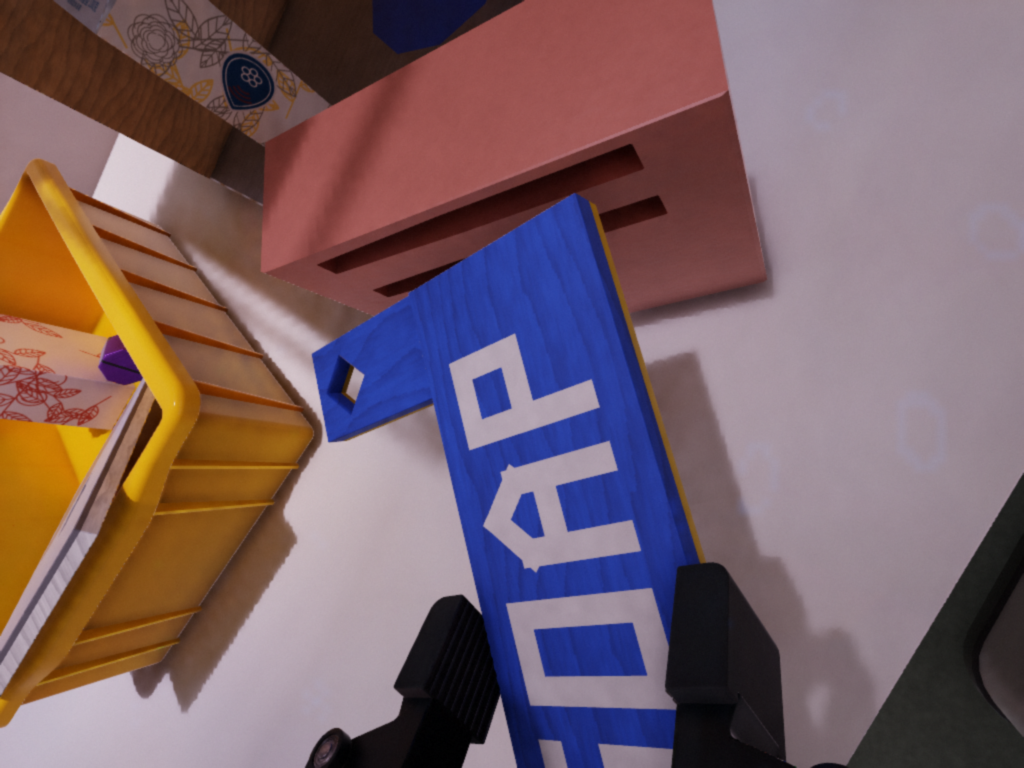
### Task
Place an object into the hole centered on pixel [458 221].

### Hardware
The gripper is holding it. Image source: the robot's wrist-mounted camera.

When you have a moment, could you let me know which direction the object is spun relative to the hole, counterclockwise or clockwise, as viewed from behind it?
Counterclockwise
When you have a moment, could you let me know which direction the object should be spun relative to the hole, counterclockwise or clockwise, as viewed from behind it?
Clockwise
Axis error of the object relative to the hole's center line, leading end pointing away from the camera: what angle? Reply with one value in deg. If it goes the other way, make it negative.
-1
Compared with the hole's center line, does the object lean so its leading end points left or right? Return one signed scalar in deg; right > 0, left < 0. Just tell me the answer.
-10
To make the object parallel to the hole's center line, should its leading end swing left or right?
Right
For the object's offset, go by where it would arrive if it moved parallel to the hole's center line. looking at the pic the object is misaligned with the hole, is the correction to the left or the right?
to the right
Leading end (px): (427, 291)
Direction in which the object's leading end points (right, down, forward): [-0.25, -0.95, 0.18]
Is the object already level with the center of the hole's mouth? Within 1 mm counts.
No
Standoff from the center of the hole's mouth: 16.9 mm
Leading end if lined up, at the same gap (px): (462, 289)
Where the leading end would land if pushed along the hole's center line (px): (425, 222)
